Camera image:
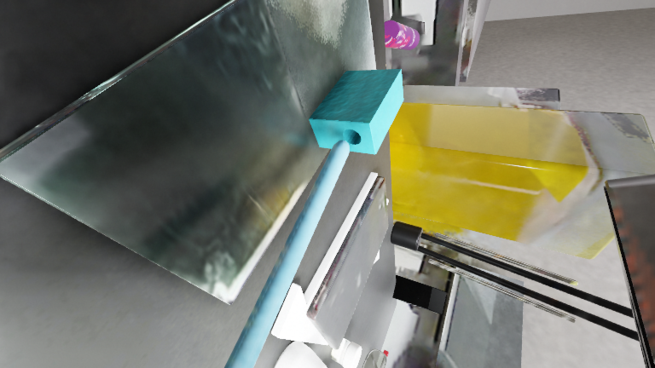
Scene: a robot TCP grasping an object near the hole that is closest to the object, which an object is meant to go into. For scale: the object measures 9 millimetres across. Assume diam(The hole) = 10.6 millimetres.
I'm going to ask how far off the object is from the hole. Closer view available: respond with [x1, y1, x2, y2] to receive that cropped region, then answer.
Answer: [310, 120, 410, 220]
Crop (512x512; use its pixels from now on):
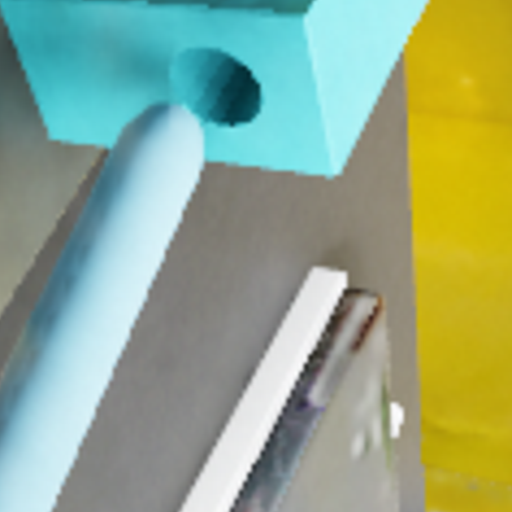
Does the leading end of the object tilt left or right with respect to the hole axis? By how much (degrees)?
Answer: left, 5 deg
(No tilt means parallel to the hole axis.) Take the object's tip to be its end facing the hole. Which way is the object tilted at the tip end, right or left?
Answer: Left
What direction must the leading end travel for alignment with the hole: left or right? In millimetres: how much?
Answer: right, 1.8 mm
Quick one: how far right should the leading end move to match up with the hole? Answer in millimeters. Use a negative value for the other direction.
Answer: 1.8
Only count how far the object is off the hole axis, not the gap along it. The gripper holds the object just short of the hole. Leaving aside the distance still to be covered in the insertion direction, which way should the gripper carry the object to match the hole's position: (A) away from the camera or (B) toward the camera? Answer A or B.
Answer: B
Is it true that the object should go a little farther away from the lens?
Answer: No
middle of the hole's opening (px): (215, 87)
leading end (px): (170, 128)
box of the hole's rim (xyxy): [169, 46, 263, 126]
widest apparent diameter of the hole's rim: 101 px
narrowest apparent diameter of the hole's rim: 69 px
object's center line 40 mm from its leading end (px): (28, 434)
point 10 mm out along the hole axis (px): (176, 152)
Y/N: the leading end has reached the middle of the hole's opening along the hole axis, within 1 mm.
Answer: no
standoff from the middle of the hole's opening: 6.6 mm
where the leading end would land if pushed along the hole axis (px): (196, 86)
